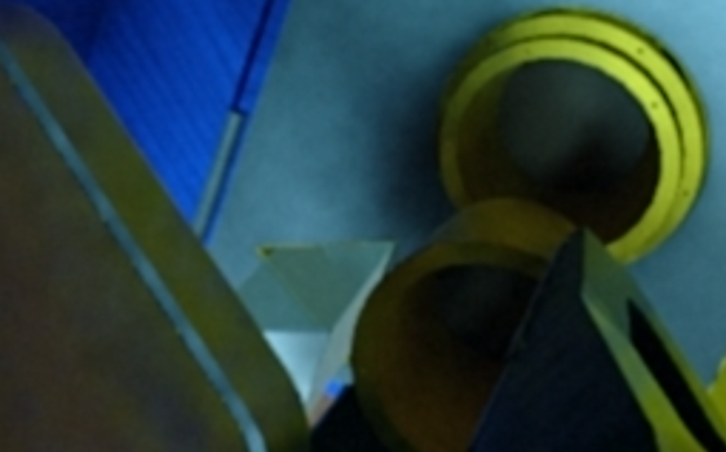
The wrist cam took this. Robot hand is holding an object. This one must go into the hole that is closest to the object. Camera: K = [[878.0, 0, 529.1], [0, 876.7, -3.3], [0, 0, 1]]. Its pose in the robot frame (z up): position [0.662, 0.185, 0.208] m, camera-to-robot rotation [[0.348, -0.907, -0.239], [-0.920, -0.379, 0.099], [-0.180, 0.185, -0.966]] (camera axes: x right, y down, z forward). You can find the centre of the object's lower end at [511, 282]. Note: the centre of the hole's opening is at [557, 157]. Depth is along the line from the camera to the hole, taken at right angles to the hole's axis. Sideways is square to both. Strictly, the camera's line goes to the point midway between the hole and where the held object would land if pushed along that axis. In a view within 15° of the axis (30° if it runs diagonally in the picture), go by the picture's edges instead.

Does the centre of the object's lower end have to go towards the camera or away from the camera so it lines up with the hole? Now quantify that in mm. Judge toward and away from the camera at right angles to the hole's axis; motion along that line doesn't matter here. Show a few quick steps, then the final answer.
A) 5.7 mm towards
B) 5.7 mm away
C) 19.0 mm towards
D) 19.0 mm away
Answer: Leading end at [511, 282], hole at [557, 157]
Gap along the axis ≈ 19.5 mm
Pushed straight in, it lands at [529, 236]
Its miss has a component of 83.3 px away from the camera
Scale that way ≈ 4.39 px/mm
Offset = 83.3 / 4.39 = 19.0 mm
=> C

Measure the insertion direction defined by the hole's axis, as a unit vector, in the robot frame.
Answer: [0.00, 0.00, -1.00]

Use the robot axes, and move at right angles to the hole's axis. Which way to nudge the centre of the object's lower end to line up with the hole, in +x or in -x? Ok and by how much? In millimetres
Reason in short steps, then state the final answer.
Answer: Move right ≈ -0.9 mm, along [0.01, -1.00, 0.00]
Move away from the camera ≈ -19.0 mm, along [-1.00, -0.01, 0.00]
x: -0.9 × 0.01 + -19.0 × -1.0 = 19.0 mm
=> 19.0 mm +x

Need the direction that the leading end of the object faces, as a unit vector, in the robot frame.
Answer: [-0.06, 0.03, -1.00]

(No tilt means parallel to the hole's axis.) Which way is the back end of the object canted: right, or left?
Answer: It's canted right.

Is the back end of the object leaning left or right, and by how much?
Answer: Right, 2°
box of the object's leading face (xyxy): [424, 196, 601, 366]
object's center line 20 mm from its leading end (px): [493, 337]
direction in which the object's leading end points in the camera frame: [0.13, -0.14, 0.98]
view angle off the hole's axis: 23 deg
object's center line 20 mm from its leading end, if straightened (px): [487, 341]
